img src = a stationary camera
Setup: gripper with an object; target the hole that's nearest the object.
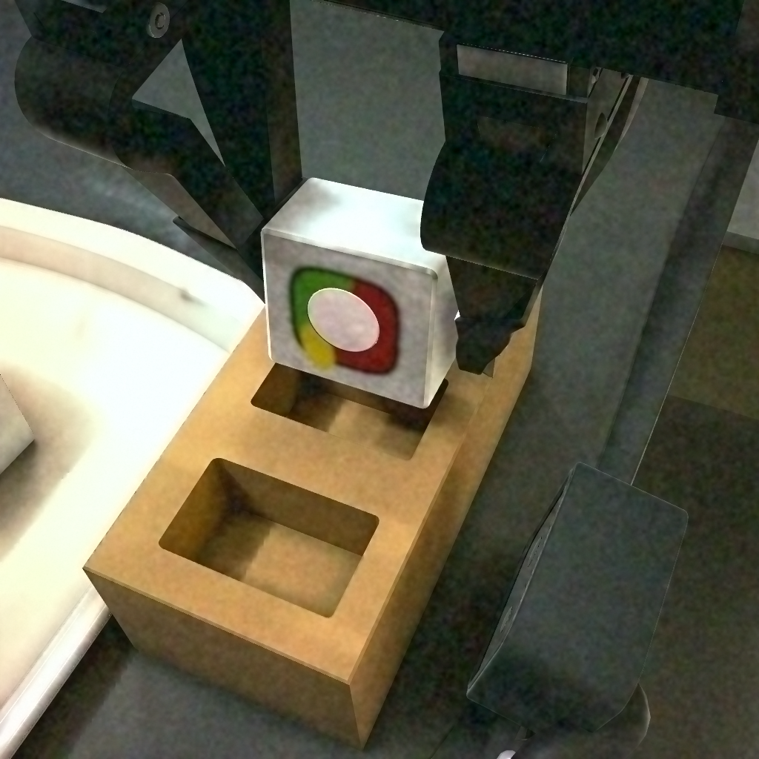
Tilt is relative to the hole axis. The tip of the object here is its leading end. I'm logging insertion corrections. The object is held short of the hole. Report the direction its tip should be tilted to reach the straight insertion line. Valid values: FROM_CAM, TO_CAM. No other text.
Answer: FROM_CAM
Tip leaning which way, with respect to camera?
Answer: Toward the camera.
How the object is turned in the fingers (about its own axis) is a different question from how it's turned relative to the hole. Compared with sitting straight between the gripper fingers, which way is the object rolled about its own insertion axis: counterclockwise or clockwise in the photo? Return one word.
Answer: counterclockwise
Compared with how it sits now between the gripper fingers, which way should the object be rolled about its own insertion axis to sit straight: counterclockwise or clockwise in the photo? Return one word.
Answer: clockwise
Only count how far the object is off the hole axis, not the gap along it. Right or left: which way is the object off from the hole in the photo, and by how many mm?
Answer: Right, 4.3 mm
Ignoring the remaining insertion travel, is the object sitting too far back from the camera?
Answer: Yes.
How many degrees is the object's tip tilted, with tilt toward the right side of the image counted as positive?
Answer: -4.1°
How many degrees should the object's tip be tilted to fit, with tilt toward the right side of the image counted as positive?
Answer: 4.1°
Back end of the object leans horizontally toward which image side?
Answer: Right
